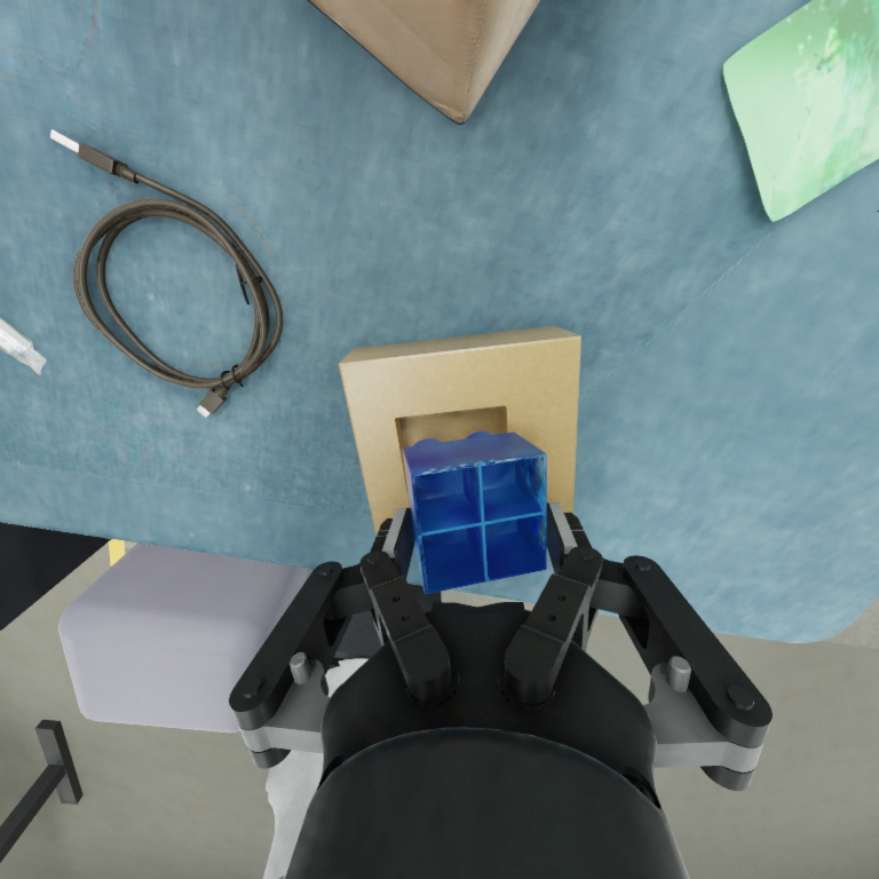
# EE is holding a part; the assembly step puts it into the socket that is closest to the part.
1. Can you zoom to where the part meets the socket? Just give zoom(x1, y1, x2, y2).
zoom(260, 350, 540, 630)
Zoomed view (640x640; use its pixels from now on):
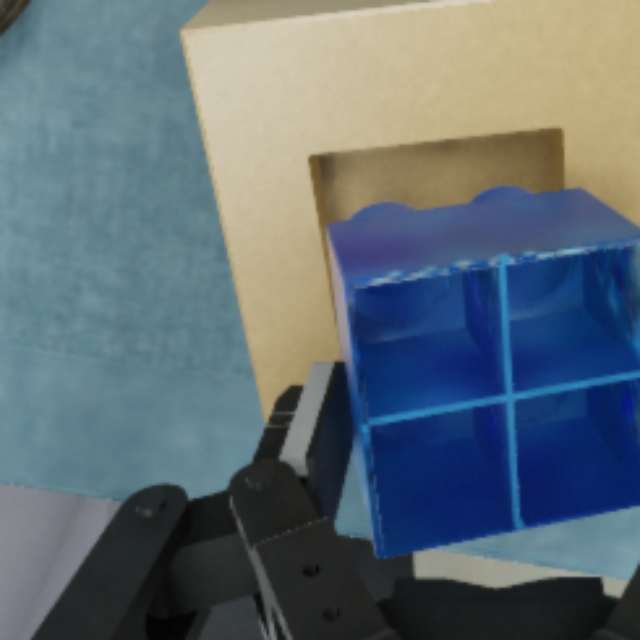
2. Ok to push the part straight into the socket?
Not yet. Swing the part's back end 10.0° to the left and 5.9° away from the viewer, pivoting on its leading end. Move the part 8.1 mm toward the viewer. Then guide it straight in.
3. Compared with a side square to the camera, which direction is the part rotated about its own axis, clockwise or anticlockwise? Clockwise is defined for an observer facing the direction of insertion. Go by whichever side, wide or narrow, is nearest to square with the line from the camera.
Clockwise
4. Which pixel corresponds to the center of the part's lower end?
[447, 294]
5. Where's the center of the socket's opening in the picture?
[446, 255]
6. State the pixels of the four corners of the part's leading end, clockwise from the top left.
[331, 207], [544, 178], [551, 371], [354, 405]
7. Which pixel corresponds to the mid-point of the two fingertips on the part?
[496, 390]
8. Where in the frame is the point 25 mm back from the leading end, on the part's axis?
[470, 332]
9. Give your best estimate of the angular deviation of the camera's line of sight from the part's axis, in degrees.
25.9°
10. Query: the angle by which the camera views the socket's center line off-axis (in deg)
27.4°
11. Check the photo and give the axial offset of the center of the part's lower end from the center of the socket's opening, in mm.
6.7 mm
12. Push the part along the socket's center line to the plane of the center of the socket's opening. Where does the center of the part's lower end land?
[446, 282]
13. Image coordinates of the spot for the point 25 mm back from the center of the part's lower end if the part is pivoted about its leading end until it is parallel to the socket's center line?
[454, 345]
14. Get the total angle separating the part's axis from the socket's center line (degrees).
11.6°
